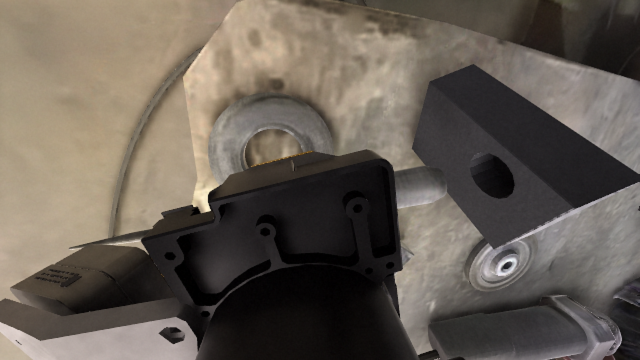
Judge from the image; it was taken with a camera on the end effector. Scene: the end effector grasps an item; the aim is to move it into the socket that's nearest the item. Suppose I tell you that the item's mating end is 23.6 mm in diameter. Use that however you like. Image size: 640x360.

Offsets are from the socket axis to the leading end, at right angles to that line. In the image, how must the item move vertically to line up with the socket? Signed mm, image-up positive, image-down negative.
-7.8 mm
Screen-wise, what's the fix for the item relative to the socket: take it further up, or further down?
Take it further down on the screen.
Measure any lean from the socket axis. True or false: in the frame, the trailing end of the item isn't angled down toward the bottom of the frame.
True
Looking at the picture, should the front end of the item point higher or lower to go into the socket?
higher
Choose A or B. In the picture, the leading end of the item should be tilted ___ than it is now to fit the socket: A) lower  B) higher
B
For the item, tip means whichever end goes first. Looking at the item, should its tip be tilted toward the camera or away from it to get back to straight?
away
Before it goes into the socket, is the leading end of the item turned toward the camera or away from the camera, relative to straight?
toward
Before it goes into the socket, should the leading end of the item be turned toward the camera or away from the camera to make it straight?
away
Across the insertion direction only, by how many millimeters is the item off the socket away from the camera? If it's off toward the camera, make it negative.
+7.1 mm
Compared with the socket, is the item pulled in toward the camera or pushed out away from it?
Pushed out
